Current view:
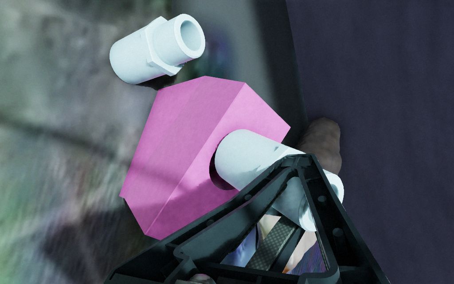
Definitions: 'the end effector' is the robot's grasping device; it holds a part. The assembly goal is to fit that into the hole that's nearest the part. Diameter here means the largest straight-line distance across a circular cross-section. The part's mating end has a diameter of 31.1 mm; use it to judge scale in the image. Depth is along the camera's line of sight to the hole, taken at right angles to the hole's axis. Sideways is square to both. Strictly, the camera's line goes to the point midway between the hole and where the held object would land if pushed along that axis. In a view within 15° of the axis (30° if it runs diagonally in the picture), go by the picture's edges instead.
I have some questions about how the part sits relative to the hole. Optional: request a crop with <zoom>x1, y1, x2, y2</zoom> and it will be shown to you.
<zoom>140, 60, 300, 220</zoom>
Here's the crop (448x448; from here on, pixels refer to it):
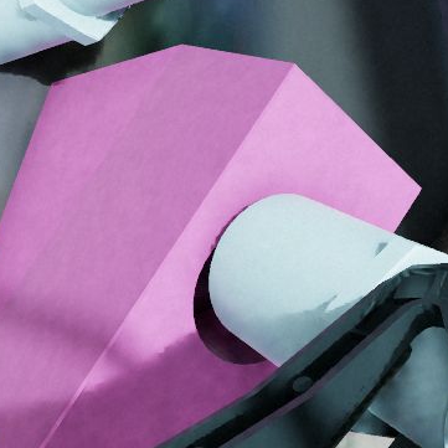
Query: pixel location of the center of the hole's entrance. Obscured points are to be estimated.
(261, 291)
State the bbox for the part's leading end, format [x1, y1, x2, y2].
[207, 193, 335, 339]
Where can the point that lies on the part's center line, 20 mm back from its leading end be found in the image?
(335, 302)
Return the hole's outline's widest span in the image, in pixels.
156
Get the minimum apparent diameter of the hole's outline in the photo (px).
121
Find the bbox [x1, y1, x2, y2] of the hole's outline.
[192, 216, 323, 364]
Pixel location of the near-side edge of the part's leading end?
(220, 235)
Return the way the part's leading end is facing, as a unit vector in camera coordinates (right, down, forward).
[-0.52, -0.28, 0.81]
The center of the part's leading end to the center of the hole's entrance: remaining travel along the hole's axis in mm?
2 mm
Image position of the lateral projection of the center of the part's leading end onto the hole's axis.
(268, 295)
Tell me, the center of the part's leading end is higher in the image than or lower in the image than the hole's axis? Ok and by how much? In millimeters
6 mm higher
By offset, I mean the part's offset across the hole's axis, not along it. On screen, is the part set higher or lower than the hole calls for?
higher
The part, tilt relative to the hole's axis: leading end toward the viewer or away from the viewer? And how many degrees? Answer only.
0°
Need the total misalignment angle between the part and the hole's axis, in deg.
1
